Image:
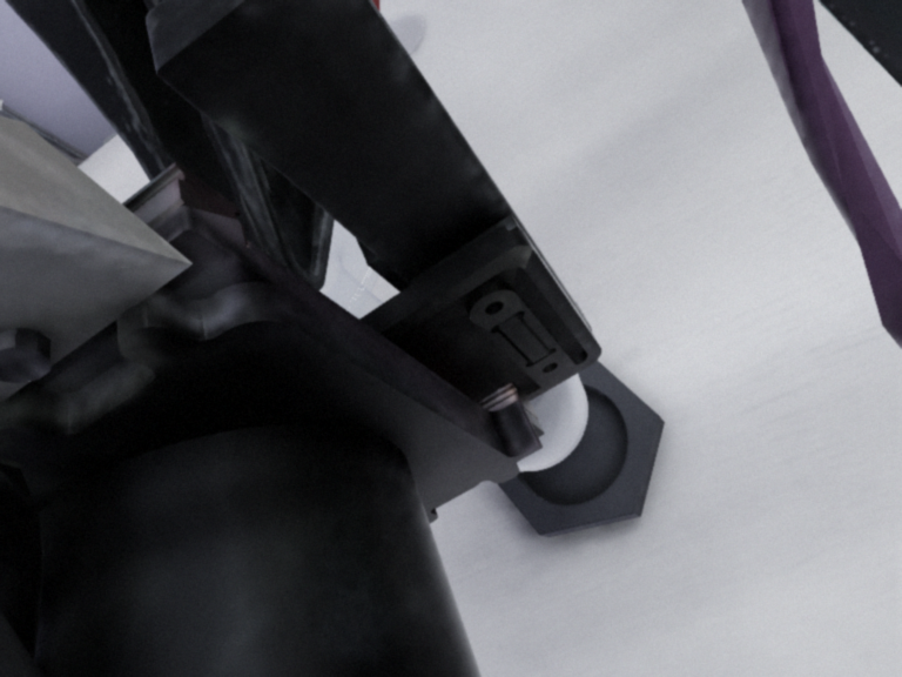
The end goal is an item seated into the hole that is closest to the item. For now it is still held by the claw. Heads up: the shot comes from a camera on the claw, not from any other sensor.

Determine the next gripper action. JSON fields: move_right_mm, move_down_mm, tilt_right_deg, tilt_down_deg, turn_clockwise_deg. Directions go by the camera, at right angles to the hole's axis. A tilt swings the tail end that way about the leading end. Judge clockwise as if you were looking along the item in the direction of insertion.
{"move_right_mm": 12.6, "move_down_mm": 13.8, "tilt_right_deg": 0, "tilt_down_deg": 0, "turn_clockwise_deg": 0}
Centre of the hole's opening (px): [565, 441]
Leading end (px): [531, 412]
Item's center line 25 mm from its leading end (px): [514, 401]
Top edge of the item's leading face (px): [528, 358]
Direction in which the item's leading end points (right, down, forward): [0.46, 0.33, 0.82]
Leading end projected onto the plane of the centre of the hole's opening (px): [542, 419]
